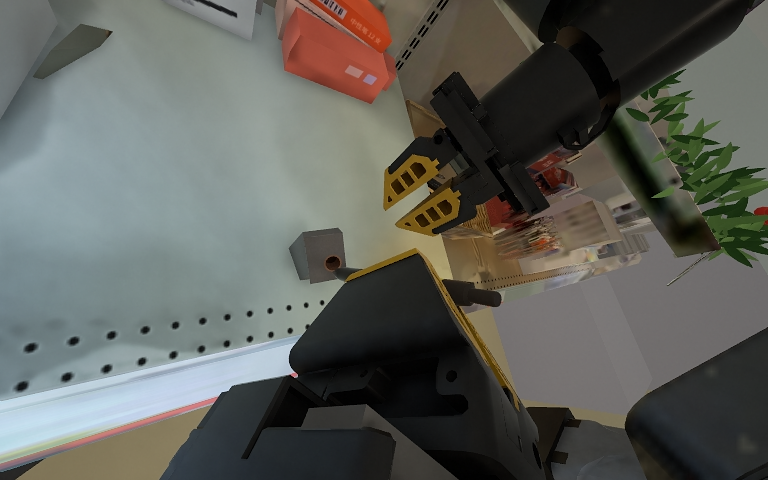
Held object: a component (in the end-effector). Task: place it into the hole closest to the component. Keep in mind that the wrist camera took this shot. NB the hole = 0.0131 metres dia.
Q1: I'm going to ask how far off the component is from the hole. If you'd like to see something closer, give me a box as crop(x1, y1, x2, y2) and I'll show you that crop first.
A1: crop(290, 210, 390, 310)
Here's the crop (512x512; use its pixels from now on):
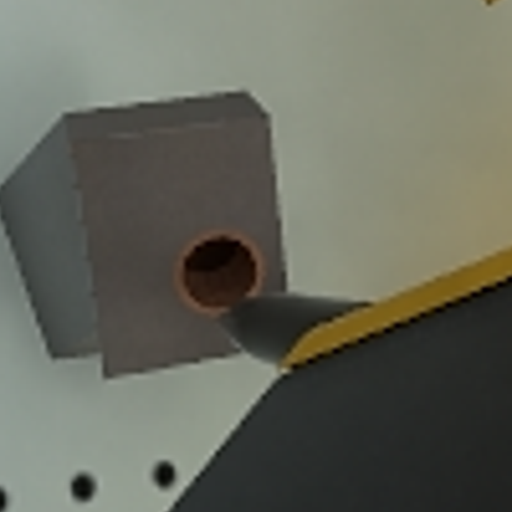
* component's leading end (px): (226, 320)
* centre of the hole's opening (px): (219, 273)
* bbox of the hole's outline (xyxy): [182, 237, 256, 307]
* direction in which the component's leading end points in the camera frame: [-0.59, 0.04, 0.81]
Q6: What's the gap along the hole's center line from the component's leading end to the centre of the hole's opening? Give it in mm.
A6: Unclear at this size: roughly 2 to 26 mm. A closer look would settle it.
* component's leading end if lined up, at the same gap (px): (235, 307)
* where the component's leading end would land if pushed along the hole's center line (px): (211, 284)
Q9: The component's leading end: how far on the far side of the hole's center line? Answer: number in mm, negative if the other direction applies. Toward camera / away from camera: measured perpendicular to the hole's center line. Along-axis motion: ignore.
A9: 1
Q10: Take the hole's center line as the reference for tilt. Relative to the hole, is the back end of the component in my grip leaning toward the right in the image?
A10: Yes
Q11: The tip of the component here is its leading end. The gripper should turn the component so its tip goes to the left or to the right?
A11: So the tip goes to the right.
